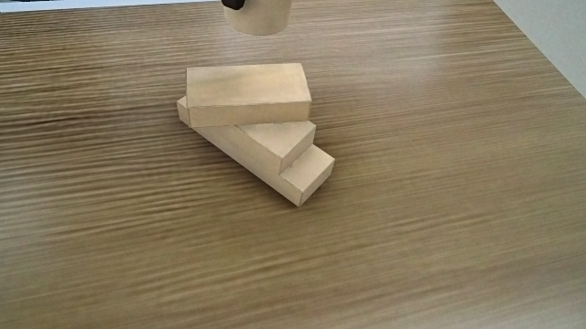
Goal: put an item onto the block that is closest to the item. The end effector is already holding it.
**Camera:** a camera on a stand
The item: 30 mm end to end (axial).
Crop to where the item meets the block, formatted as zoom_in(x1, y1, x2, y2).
zoom_in(120, 0, 380, 260)
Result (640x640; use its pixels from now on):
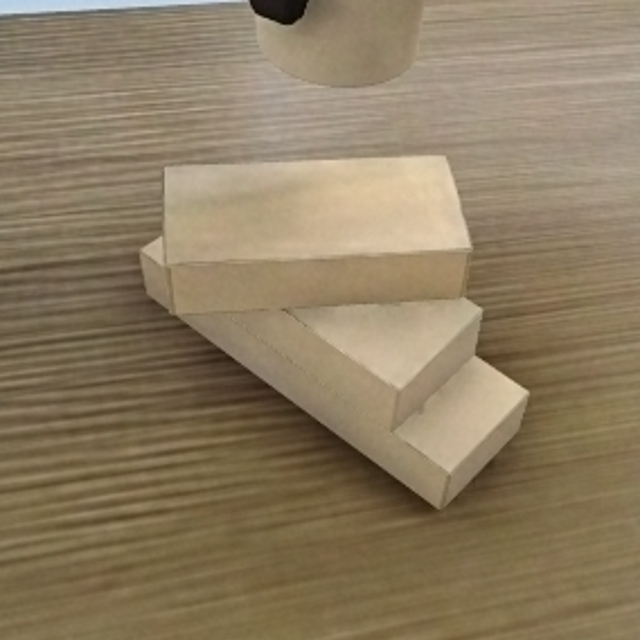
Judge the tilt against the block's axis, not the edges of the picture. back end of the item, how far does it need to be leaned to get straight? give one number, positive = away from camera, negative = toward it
-2°
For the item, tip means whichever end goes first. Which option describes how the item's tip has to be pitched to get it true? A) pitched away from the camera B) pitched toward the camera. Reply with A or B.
A
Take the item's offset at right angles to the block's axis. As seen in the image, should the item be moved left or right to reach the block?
Left
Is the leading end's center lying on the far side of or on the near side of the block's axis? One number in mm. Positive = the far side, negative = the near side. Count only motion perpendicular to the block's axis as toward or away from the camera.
+4.1
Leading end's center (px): (338, 41)
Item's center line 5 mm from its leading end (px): (339, 15)
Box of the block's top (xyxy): [161, 154, 475, 264]
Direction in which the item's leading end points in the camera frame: [-0.10, 0.63, 0.77]
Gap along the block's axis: 35.5 mm
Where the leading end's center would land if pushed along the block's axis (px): (331, 193)
